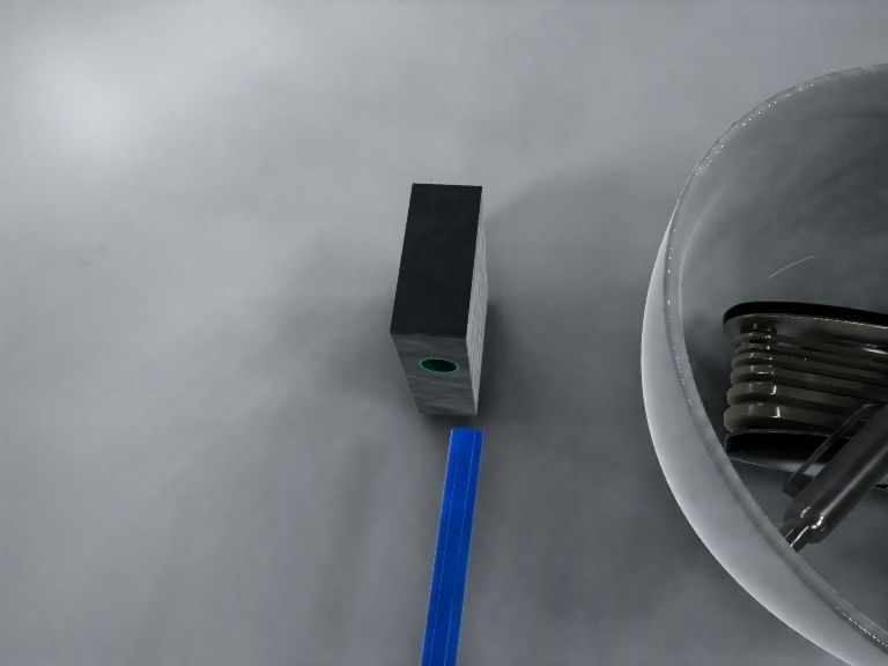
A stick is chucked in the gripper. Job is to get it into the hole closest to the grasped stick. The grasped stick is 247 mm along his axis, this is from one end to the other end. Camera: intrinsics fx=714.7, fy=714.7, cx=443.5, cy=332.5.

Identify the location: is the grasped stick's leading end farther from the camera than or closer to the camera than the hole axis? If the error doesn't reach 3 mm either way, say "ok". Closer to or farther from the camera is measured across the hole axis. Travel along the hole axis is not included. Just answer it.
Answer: Farther
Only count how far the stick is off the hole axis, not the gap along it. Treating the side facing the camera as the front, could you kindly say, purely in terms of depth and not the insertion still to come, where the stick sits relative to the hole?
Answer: Behind it
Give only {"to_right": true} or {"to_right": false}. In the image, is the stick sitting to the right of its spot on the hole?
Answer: {"to_right": true}
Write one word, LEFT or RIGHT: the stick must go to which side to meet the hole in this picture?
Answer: LEFT
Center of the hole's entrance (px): (439, 365)
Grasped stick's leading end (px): (467, 432)
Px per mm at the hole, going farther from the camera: 1.4
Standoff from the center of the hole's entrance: 16 mm
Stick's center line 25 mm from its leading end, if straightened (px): (457, 534)
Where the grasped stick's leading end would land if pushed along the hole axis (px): (473, 374)
